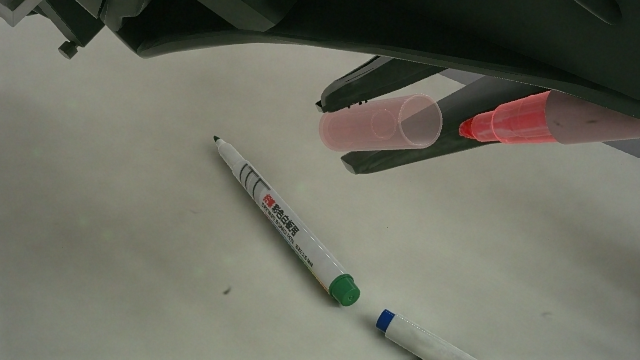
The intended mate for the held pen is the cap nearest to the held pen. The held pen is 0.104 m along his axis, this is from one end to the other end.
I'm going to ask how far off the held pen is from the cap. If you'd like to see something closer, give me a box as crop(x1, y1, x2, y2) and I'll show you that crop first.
crop(330, 0, 580, 250)
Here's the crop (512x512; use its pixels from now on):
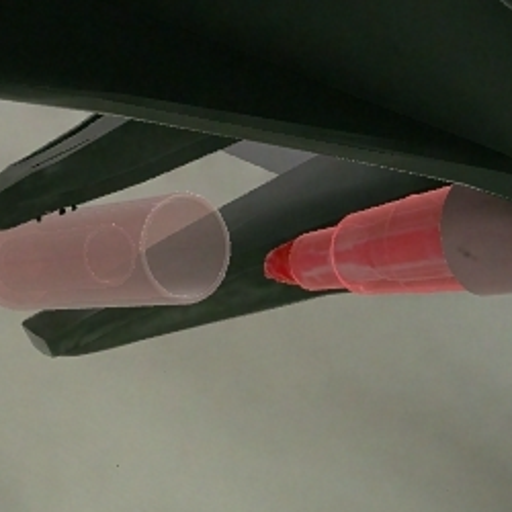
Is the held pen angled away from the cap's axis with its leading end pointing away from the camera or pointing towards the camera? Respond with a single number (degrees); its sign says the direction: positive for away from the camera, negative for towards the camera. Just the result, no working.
-5
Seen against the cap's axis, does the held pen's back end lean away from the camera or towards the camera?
Away
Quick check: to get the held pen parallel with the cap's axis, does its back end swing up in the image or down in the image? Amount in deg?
Down, 4 degrees
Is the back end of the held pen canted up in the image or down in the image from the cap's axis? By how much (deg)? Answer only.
Up, 4 degrees
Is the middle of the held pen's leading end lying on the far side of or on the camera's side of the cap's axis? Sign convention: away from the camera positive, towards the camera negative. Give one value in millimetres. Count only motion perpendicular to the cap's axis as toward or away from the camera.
7
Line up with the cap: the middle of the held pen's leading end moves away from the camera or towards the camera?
Towards
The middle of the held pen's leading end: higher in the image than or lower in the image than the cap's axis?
Lower
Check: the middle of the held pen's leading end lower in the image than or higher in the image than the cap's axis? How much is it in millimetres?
Lower, 3 mm
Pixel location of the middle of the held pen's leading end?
x=266, y=266
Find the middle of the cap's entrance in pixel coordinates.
x=185, y=247
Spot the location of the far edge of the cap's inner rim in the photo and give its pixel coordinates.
x=224, y=245
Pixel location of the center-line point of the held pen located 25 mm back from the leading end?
x=465, y=233
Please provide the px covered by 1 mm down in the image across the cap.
9.0
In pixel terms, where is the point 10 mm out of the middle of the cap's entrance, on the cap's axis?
x=243, y=242
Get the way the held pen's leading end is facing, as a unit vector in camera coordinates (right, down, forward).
[-0.50, 0.04, 0.87]
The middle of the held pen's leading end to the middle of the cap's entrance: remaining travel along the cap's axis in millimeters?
5 mm
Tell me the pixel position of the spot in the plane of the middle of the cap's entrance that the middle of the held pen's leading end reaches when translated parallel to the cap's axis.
x=238, y=268
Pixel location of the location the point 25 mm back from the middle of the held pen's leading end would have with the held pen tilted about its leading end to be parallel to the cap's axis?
x=451, y=254
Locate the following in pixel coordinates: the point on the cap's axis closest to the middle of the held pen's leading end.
x=213, y=245
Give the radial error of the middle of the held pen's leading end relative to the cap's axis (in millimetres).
8 mm
